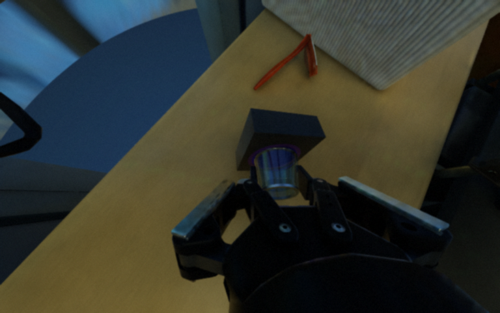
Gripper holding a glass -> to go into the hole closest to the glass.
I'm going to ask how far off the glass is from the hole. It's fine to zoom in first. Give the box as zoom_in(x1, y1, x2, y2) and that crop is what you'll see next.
zoom_in(220, 120, 320, 220)
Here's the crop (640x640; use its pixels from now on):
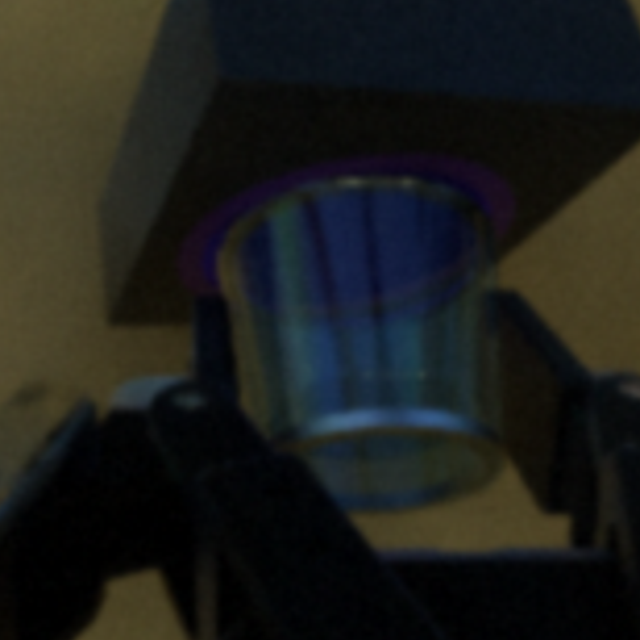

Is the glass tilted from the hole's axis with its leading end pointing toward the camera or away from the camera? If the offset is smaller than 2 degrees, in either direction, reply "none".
away

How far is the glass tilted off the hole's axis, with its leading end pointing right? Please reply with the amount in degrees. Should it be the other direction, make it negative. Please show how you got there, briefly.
Leading end at (354, 257)
30 mm back along its center line: (372, 414)
If it were straight, that would be at (390, 420)
The difference has a component of 16.3 px left
At about 6.21 px/mm, that's 16.3 / 6.21 = 2.6 mm
Its tail end leans asin(2.6 / 30) = 5° that way, so its leading end points right
Answer: 5

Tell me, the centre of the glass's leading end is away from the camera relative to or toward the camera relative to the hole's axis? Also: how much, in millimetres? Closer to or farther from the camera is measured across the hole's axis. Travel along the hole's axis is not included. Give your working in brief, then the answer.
Leading end at (354, 257), hole at (343, 246)
Gap along the axis ≈ 6.8 mm
Pushed straight in, it lands at (346, 224)
Its miss has a component of 21.3 px toward the camera
Scale that way ≈ 2.35 px/mm
Offset = 21.3 / 2.35 = 9.1 mm
Answer: toward, 9.1 mm
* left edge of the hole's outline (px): (205, 276)
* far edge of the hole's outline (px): (355, 300)
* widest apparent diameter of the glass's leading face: 280 px
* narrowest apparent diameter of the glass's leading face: 151 px
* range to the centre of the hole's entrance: 18.2 cm
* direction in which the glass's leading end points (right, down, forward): [0.00, -0.82, 0.57]
